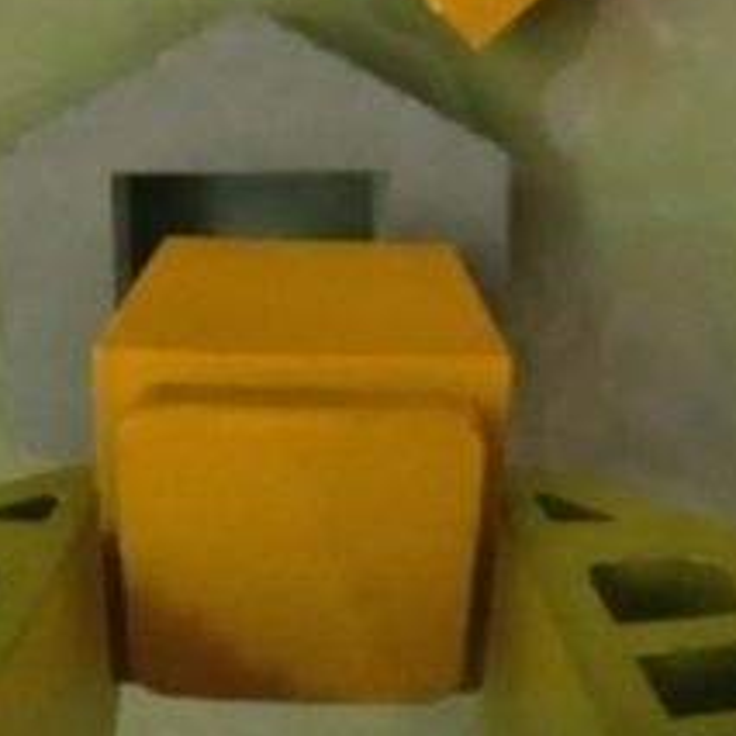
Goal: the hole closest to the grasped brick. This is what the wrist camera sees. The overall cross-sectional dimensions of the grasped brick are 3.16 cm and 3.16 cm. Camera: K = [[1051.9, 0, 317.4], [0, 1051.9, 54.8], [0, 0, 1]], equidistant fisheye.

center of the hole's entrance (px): [252, 307]
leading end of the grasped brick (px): [305, 376]
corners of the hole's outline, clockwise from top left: [110, 172], [389, 169], [388, 430], [121, 433]
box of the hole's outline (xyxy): [110, 169, 389, 433]
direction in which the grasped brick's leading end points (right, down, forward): [0.00, -0.05, 1.00]
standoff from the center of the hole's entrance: 8.3 mm
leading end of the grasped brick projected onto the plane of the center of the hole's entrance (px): [302, 354]
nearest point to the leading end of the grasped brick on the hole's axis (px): [251, 327]
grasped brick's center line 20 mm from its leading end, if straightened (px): [315, 444]

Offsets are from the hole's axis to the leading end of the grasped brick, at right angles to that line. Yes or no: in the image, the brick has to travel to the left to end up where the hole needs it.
Yes

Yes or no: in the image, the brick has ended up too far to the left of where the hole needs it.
No

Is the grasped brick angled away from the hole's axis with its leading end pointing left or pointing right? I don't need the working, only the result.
right

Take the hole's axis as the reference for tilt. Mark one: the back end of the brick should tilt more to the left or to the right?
right

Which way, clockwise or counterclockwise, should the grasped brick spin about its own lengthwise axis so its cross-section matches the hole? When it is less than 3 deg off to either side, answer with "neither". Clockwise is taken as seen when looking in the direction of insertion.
neither

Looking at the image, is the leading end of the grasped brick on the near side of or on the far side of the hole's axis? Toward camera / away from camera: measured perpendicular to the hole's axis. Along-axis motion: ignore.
far side

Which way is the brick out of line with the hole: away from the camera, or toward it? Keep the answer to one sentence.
It is out of line away from the camera.

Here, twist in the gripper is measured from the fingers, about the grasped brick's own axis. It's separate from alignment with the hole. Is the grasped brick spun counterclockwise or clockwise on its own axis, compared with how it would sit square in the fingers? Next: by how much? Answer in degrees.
1 deg clockwise

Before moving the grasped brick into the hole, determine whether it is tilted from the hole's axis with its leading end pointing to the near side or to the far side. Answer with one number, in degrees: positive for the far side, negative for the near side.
-1
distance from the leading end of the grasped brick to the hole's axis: 8.5 mm
